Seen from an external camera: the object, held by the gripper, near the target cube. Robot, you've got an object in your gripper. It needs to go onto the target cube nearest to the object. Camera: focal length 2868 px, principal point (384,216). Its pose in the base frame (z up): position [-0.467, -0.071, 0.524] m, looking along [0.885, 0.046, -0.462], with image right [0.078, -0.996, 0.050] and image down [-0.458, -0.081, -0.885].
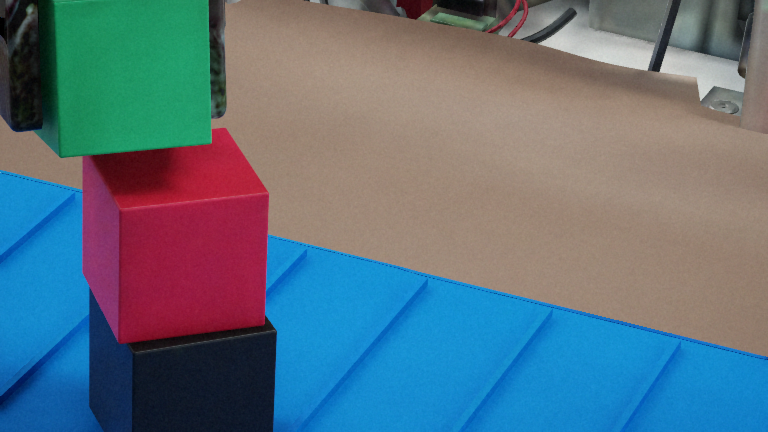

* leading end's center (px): (116,133)
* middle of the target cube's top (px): (174,166)
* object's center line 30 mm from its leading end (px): (112,5)
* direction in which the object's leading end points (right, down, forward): [0.01, 0.96, 0.27]
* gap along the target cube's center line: 8.8 mm
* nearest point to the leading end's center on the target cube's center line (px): (175,132)
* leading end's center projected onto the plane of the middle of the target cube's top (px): (116,168)

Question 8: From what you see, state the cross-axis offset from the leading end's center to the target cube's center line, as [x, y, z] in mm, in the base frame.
[3.1, -13.0, 0.0]

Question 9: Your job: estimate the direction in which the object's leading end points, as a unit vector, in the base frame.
[-0.20, -0.07, -0.98]

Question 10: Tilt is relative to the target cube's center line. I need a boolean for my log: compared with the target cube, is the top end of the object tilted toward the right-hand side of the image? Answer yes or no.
no

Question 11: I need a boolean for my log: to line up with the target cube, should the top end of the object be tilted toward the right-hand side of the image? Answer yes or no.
yes

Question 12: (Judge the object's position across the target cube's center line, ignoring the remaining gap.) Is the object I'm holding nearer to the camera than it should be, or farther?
It's nearer than it should be.

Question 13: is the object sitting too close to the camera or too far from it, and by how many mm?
too close to the camera, 1.2 mm

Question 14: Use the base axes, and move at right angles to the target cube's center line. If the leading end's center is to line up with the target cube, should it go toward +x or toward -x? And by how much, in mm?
+x, 3.1 mm

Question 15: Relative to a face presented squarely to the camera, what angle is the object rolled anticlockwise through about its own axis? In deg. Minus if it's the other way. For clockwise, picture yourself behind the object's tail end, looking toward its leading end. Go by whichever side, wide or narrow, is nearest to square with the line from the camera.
14

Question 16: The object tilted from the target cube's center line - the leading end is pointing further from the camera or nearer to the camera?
nearer

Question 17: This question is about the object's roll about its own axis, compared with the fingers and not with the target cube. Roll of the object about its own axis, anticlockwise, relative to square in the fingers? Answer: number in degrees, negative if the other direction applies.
0
